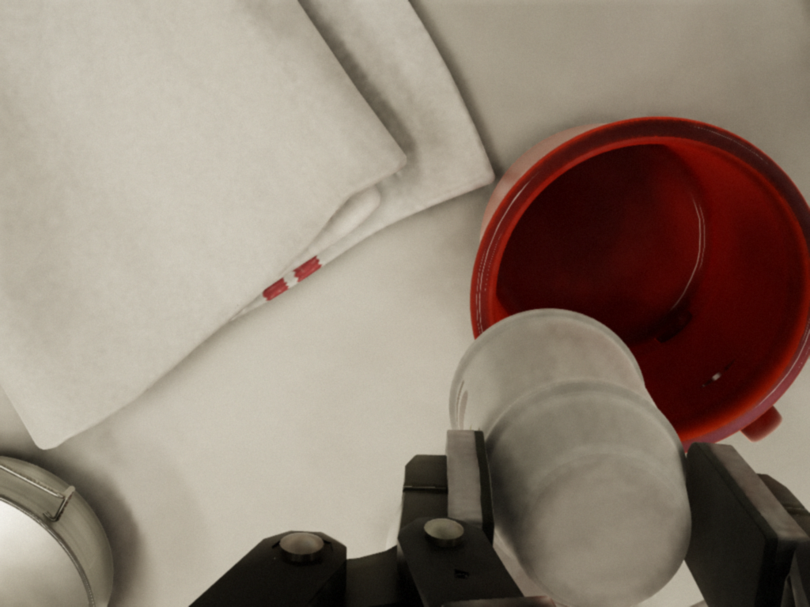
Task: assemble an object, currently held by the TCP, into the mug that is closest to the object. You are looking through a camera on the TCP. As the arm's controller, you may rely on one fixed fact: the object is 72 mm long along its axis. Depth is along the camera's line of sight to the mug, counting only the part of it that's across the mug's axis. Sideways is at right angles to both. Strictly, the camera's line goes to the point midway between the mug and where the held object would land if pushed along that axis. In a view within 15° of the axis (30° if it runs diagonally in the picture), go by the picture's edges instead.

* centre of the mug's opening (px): (646, 297)
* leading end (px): (546, 403)
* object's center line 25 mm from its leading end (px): (561, 439)
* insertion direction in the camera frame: [0.03, -0.25, 0.97]
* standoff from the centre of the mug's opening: 29.2 mm
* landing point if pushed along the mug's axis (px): (532, 364)
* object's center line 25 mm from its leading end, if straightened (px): (561, 446)

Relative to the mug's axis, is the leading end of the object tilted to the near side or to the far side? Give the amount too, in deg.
3° to the far side

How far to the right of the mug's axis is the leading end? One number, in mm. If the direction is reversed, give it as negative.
-34.0

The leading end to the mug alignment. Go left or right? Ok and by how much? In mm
34.0 mm right

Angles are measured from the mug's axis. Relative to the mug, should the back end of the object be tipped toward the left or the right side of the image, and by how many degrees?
Toward the left side, 2 degrees

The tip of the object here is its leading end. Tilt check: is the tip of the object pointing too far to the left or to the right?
left

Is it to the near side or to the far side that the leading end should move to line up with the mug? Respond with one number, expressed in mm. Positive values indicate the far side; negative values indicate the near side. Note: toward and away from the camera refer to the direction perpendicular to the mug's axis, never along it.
-0.3
